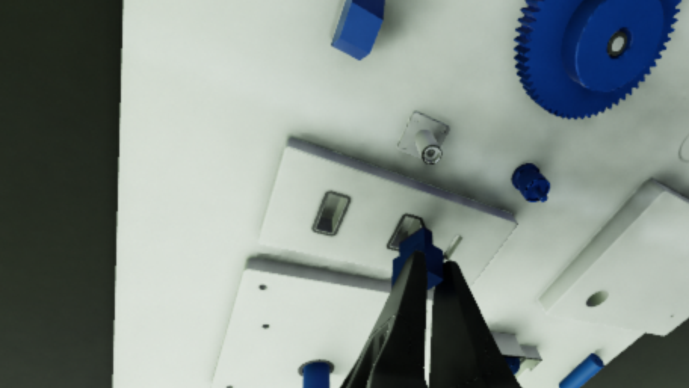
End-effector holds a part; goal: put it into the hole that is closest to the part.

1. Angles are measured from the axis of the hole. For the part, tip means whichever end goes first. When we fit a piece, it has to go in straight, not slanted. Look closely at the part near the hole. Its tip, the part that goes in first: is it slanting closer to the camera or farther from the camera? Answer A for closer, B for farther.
A

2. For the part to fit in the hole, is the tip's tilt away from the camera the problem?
No

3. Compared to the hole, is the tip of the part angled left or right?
Right.

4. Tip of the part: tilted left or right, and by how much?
Right by 12°

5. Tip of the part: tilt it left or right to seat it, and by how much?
Left by 12°

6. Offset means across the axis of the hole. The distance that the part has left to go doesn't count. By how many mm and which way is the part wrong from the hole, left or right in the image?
4.1 mm right

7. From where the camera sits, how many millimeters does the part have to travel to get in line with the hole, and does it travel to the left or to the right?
4.1 mm, to the left

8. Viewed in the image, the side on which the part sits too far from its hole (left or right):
Right
